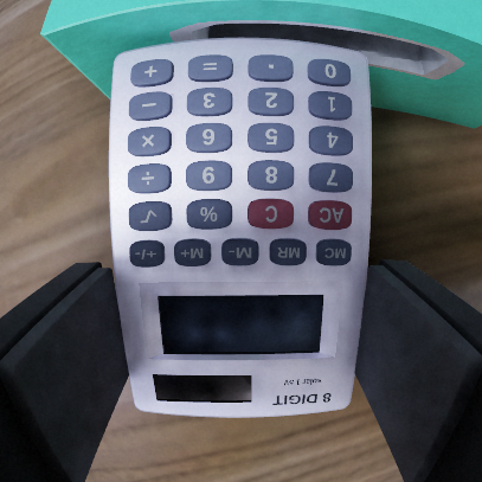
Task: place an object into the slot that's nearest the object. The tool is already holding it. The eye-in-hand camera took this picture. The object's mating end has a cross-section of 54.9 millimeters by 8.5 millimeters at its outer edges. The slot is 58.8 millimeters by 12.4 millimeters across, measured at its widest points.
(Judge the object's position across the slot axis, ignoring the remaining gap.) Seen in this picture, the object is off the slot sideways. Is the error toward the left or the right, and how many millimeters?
Toward the left, 18.7 mm

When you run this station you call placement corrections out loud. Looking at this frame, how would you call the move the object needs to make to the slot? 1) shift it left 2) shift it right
2

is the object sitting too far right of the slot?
no

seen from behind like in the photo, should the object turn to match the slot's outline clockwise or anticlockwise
anticlockwise

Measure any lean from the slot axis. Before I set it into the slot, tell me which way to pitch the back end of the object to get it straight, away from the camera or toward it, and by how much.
Toward the camera by 8°

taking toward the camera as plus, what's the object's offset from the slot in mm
+2.7 mm
